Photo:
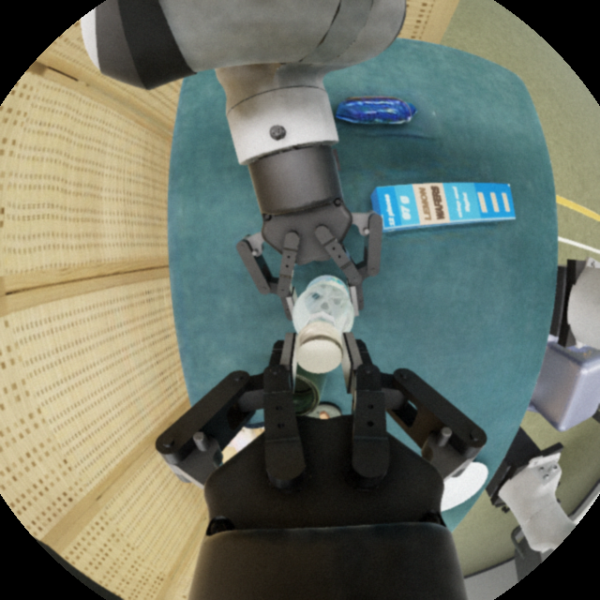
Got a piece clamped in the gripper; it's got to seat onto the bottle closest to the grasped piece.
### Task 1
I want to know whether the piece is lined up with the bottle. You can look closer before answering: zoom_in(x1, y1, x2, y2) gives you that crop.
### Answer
zoom_in(260, 300, 360, 400)
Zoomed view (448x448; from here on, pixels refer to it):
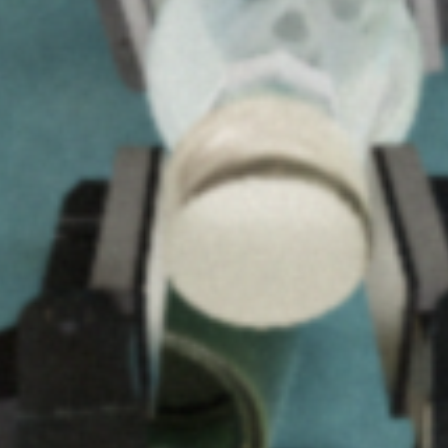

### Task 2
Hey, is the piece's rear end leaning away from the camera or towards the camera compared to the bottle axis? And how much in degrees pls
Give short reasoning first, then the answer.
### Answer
If it were straight, the piece would be seen about 21° from end-on
It's seen about 38° from end-on
Its rear end leans 38 - 21 = 17° away from the camera, so its leading end points towards the camera
So: away, 17°

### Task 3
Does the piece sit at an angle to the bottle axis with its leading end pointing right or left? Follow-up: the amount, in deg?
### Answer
left, 9°

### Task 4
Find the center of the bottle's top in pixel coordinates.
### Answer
(269, 145)

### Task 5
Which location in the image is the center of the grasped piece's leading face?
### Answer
(263, 176)

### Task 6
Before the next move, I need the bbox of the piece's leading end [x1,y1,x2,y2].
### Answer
[166, 96, 358, 248]

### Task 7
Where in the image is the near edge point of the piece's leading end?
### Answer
(283, 97)

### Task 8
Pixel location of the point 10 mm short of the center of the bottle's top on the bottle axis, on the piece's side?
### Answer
(265, 164)

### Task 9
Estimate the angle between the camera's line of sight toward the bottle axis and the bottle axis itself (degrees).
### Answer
19°

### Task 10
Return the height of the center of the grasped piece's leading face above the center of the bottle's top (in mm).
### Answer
14.8 mm

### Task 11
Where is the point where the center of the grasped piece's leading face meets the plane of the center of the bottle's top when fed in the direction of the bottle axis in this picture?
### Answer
(269, 146)

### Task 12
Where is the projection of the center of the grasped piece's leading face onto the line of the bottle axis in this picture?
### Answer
(263, 175)
